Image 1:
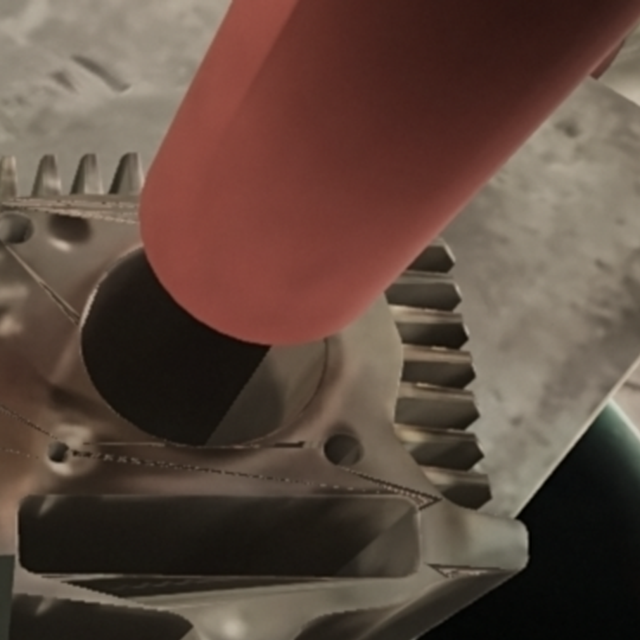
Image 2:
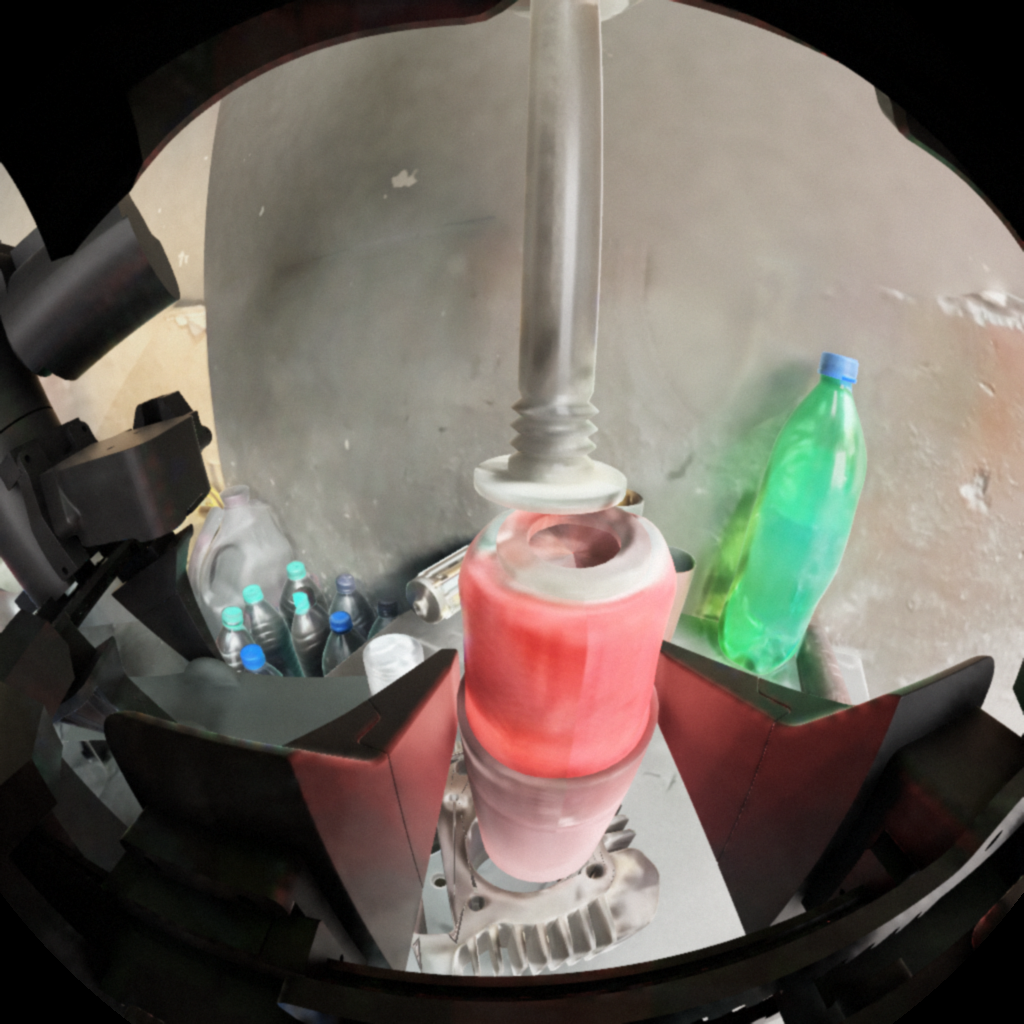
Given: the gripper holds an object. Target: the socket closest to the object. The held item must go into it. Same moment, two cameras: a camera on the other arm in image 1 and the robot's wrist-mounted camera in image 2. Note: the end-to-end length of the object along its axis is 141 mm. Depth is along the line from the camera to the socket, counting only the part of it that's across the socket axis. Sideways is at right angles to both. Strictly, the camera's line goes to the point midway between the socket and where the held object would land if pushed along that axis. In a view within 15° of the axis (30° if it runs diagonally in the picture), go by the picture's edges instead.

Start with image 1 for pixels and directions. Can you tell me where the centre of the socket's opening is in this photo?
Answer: [203, 338]
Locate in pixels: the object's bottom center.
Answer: [266, 225]
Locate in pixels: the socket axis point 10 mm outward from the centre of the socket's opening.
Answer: [229, 292]
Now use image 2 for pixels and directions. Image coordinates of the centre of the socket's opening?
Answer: [523, 843]
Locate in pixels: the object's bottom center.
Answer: [539, 829]
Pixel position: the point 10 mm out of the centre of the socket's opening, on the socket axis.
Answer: [524, 834]
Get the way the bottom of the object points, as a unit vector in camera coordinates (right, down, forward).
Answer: [0.00, 0.87, 0.50]
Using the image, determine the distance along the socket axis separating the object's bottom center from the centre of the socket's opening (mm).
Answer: 18.1 mm
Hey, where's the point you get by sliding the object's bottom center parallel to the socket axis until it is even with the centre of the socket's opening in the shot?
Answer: [536, 845]
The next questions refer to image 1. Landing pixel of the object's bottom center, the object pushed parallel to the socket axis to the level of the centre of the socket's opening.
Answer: [214, 316]
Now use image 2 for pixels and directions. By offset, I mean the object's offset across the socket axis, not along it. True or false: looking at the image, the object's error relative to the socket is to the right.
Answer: True
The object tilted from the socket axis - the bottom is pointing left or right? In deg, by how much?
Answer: right, 1°
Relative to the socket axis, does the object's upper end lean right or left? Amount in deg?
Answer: left, 1°
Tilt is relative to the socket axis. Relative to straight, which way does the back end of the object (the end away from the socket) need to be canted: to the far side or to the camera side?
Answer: Far side
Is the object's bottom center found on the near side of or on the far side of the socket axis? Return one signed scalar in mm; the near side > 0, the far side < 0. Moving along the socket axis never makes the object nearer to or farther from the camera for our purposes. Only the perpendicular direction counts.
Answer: 0.3
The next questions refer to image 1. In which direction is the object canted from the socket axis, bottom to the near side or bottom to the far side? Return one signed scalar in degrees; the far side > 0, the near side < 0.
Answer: 1
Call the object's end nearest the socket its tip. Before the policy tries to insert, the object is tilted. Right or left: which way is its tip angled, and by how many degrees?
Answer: Left, 6 degrees
